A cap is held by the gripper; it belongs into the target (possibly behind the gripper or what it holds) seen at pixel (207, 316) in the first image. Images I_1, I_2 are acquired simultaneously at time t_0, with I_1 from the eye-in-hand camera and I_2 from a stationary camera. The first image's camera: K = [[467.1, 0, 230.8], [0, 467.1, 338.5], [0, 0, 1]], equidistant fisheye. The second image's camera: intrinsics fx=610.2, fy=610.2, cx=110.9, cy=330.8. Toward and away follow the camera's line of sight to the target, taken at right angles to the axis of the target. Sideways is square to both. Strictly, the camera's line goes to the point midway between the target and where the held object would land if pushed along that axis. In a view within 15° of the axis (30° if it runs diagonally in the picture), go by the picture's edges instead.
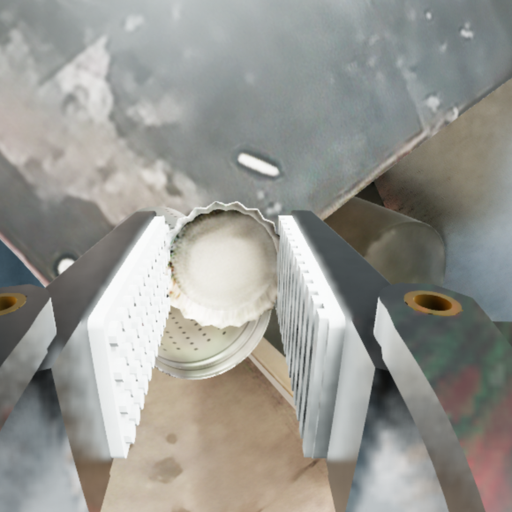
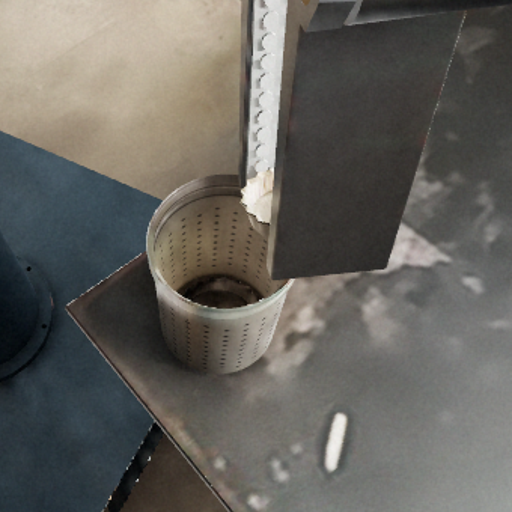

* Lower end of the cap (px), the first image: x=223, y=259
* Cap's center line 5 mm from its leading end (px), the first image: x=223, y=267
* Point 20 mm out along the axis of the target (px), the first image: x=240, y=354
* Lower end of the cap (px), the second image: x=306, y=217
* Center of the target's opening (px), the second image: x=224, y=239
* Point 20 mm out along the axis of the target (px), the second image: x=228, y=191
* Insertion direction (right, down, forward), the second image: [0.13, 0.37, 0.92]
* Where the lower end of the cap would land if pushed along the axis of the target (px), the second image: x=300, y=234
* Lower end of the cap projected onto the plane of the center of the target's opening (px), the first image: x=211, y=249
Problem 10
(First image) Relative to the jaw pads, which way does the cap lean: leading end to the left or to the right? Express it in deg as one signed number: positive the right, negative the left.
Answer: 0
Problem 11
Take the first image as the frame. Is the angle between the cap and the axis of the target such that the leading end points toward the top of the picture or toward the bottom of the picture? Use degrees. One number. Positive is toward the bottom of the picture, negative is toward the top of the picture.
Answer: -18
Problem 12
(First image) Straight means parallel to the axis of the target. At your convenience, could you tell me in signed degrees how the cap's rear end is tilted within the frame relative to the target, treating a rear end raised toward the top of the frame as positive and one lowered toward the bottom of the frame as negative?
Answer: -18°
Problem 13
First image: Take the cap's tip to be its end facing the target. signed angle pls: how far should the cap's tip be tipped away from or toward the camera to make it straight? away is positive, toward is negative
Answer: -17°
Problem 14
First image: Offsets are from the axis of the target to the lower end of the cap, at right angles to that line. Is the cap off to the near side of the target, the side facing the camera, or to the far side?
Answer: near
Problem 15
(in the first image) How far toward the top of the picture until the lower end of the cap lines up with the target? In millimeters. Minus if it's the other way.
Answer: -13
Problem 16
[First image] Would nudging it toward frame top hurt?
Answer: Yes
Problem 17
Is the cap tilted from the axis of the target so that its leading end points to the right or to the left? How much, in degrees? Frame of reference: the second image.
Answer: Right, 7°
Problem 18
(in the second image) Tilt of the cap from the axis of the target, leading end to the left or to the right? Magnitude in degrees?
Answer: Right, 7°
